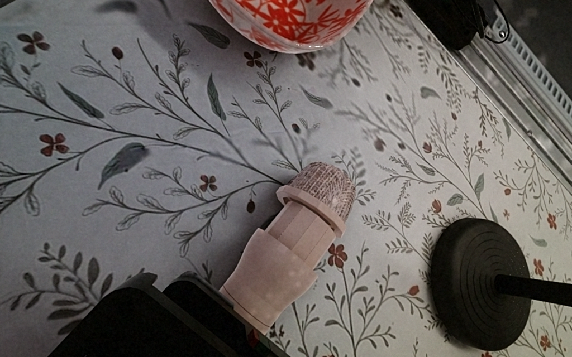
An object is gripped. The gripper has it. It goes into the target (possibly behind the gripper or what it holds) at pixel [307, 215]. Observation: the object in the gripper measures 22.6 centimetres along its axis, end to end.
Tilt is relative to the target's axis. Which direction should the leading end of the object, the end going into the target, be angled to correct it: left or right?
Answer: left

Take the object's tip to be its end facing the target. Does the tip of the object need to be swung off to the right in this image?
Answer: No.

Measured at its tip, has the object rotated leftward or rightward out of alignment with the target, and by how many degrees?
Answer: Rightward, 4°

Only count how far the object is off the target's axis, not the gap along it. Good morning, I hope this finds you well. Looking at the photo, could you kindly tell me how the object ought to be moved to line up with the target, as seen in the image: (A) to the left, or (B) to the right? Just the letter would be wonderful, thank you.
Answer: A
